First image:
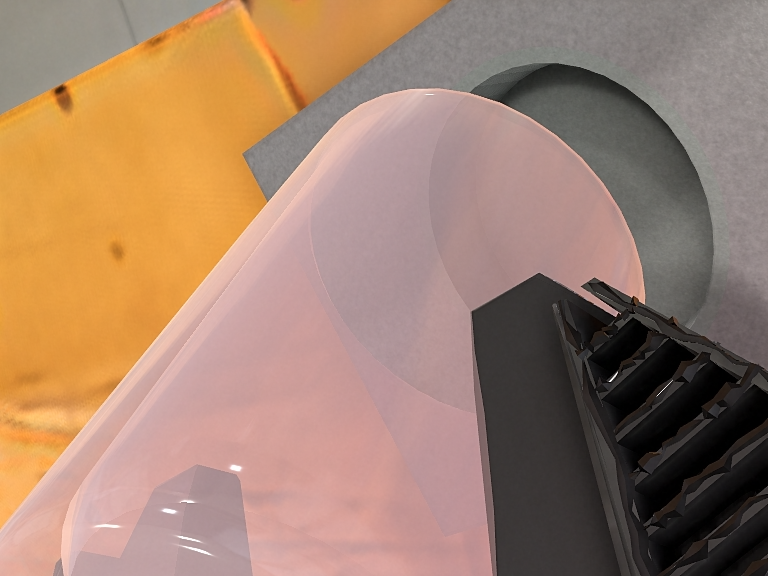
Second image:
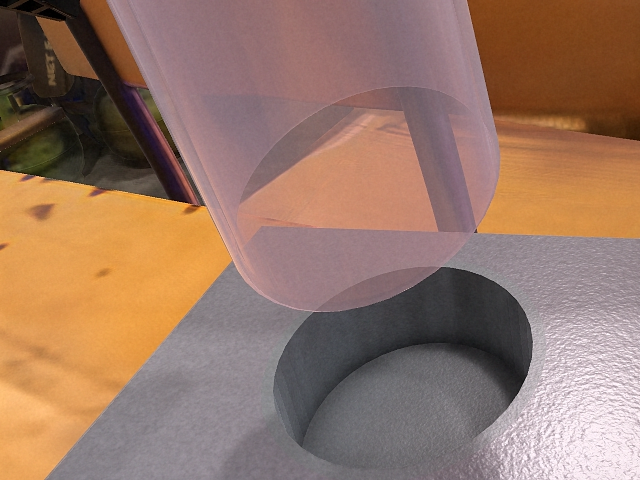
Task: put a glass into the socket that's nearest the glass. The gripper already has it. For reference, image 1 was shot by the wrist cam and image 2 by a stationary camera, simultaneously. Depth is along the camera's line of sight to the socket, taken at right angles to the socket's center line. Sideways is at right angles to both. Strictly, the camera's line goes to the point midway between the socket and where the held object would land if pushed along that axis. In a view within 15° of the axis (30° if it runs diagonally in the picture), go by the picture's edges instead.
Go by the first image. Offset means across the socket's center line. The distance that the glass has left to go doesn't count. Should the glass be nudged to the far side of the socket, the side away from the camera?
No
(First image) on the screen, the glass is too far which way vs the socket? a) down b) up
b
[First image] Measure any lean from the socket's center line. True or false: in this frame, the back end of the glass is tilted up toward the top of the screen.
False
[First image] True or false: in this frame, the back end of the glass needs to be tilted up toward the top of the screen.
True
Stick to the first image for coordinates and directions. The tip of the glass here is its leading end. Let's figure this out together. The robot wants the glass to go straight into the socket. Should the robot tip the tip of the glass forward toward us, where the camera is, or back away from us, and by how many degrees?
Forward toward us, 2 degrees.
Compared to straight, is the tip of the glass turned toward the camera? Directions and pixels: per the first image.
No
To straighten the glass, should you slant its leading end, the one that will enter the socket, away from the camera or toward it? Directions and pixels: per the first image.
toward
